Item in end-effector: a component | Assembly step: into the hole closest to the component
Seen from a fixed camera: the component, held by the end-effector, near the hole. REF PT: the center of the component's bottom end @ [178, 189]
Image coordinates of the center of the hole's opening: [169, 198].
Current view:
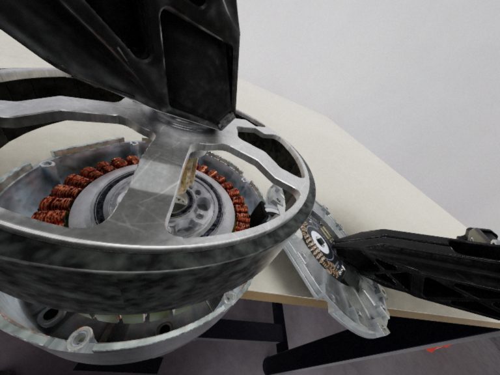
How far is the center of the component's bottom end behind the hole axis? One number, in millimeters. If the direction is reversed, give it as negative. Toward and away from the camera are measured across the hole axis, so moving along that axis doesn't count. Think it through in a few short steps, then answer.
Bottom at [178, 189], hole at [169, 198]
Gap along the axis ≈ 9.5 mm
Pushed straight in, it lands at [175, 205]
Its miss has a component of 6.5 px toward the viewer
Scale that way ≈ 1.74 px/mm
Offset = 6.5 / 1.74 = 3.7 mm
So: -3.7
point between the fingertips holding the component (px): [212, 112]
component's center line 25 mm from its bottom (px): [185, 128]
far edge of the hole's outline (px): [170, 187]
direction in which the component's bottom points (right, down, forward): [-0.33, 0.74, 0.58]
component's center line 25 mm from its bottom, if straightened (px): [186, 129]
